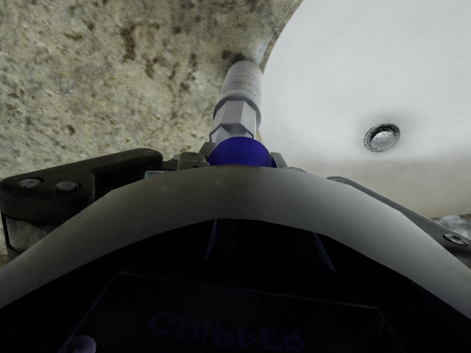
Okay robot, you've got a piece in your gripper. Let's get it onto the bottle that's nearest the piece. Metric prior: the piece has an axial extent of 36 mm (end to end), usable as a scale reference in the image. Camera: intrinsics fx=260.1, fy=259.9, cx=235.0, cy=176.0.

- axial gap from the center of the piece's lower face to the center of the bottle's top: 14.8 mm
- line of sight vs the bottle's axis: 33°
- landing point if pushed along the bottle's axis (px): (242,149)
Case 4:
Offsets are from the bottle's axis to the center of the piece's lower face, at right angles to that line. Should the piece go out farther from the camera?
No
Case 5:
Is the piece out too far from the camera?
Yes
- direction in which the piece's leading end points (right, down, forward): [0.08, -0.63, 0.77]
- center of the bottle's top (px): (231,143)
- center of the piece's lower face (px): (241,162)
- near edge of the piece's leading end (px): (245,136)
